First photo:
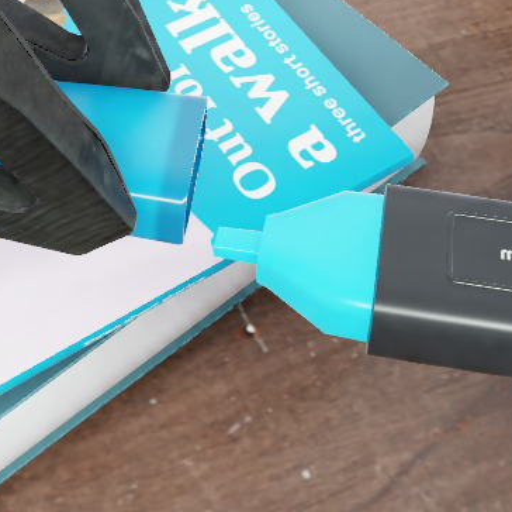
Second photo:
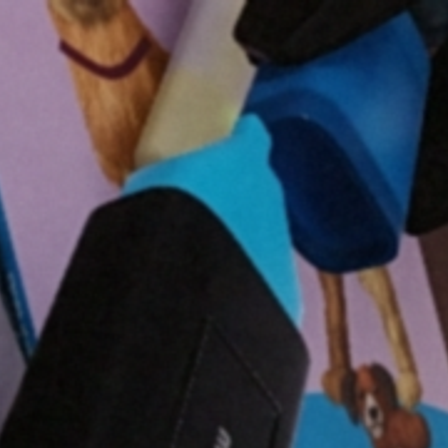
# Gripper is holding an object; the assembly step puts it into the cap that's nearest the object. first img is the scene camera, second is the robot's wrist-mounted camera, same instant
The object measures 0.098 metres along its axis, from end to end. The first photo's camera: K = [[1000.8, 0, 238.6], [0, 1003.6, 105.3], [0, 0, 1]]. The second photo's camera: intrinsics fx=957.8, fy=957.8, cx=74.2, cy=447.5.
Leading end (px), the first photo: (210, 240)
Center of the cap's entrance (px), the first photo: (195, 168)
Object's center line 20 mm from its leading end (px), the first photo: (340, 260)
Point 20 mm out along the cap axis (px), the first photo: (314, 186)
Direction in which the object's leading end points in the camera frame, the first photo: [-0.98, -0.13, 0.13]
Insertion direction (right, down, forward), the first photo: [-0.99, -0.14, 0.02]
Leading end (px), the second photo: (255, 126)
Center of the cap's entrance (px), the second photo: (316, 201)
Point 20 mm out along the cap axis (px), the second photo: (280, 334)
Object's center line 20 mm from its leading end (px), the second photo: (215, 258)
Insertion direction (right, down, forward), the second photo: [0.31, -0.86, 0.41]
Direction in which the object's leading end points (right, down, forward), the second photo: [0.29, -0.81, 0.51]
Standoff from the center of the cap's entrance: 4.5 mm
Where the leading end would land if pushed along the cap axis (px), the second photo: (265, 96)
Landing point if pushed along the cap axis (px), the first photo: (180, 236)

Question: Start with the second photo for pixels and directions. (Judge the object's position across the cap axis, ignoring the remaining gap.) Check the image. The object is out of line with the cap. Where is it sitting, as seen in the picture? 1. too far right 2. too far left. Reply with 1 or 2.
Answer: 2

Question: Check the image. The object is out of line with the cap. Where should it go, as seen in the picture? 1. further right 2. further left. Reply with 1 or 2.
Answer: 1

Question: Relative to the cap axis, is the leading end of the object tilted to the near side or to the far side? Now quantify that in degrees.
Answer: 6° to the far side

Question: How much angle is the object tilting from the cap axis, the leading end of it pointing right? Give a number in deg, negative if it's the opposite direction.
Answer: -1

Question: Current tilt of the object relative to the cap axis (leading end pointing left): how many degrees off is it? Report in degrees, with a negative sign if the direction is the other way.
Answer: +1

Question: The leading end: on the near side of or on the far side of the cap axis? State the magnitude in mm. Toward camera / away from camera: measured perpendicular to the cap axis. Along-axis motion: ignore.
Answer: 14.1 mm to the near side

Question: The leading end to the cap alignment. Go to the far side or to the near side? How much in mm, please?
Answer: 14.1 mm to the far side

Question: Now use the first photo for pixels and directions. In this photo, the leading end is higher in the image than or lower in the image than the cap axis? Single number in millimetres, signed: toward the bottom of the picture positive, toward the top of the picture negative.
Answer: +10.9
